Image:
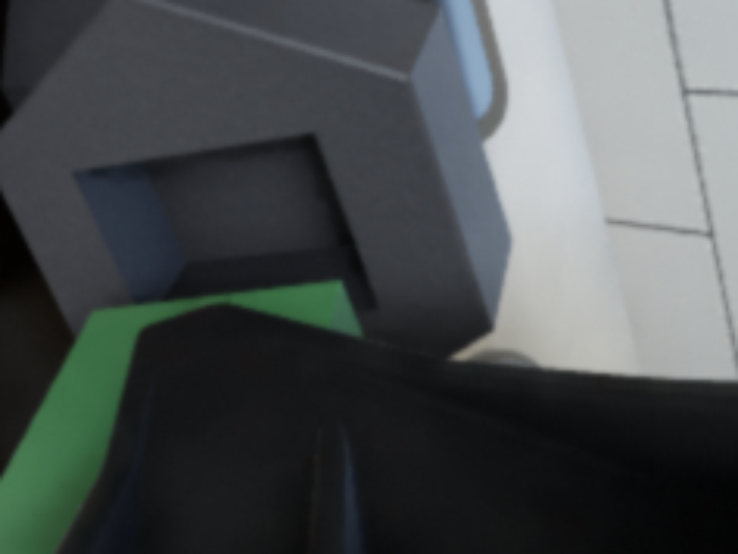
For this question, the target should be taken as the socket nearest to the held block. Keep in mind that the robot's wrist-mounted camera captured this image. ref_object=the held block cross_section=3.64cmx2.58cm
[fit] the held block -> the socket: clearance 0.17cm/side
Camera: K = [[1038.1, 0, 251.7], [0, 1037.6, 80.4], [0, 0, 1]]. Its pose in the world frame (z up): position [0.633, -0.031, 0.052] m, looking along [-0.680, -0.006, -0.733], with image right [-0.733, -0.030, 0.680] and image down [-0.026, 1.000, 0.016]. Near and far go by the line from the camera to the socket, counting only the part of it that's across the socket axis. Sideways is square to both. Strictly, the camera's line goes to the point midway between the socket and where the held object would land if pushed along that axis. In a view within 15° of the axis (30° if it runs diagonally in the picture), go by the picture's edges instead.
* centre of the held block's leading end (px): x=245, y=368
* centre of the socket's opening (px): x=222, y=239
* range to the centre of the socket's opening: 15.2 cm

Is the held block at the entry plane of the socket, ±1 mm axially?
no
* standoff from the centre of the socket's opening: 14 mm
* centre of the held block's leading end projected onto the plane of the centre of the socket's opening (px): x=277, y=303

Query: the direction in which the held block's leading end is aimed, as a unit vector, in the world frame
[-0.73, -0.51, -0.45]

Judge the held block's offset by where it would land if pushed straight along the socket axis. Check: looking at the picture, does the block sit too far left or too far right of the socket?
Too far right

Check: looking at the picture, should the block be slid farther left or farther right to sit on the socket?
Farther left

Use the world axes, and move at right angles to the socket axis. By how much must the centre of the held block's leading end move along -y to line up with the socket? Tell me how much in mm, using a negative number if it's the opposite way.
9

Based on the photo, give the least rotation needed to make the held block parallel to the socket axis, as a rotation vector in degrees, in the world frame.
[-1, 4, -4]

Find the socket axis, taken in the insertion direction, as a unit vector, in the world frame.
[-0.79, -0.47, -0.39]

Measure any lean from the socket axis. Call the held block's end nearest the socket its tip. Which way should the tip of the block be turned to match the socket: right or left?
Right

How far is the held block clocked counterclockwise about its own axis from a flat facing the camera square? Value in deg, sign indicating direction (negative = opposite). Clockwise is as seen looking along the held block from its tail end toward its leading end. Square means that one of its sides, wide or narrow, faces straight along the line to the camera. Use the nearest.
35

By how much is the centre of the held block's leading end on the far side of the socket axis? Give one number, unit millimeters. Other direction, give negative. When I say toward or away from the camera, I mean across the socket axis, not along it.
6

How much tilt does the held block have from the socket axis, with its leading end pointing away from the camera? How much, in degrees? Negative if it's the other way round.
0
